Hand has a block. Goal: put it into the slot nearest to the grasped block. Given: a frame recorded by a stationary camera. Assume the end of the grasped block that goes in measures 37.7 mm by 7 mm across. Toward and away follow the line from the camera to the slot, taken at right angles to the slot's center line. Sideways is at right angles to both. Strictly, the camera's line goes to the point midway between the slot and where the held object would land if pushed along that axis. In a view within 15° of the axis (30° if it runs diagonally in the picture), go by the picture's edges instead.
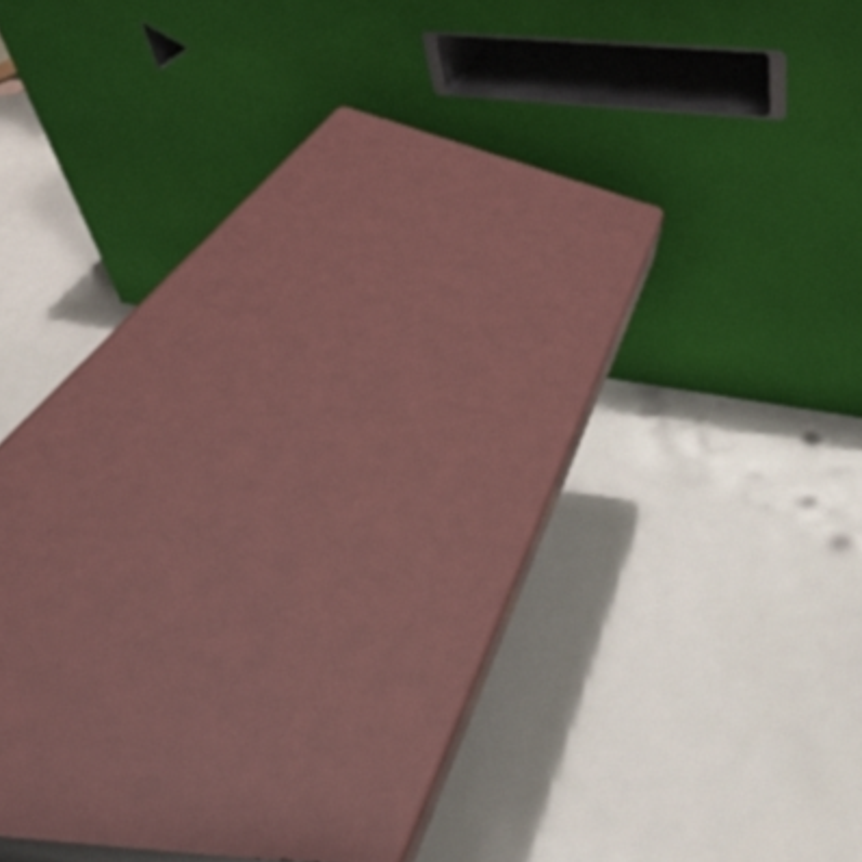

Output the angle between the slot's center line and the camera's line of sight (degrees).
35 deg

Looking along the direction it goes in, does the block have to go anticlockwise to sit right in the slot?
Yes

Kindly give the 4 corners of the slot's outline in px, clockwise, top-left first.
(434, 34), (769, 53), (770, 116), (446, 93)

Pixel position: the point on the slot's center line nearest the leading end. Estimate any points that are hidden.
(548, 150)

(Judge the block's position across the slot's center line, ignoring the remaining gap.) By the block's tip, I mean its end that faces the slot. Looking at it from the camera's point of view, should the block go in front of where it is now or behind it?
front

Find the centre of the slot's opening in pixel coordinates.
(597, 74)

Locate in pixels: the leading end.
(497, 180)

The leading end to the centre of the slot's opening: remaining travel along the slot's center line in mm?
15.8 mm

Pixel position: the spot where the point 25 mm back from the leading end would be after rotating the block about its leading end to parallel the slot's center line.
(392, 336)

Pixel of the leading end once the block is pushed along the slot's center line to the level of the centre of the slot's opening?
(548, 103)
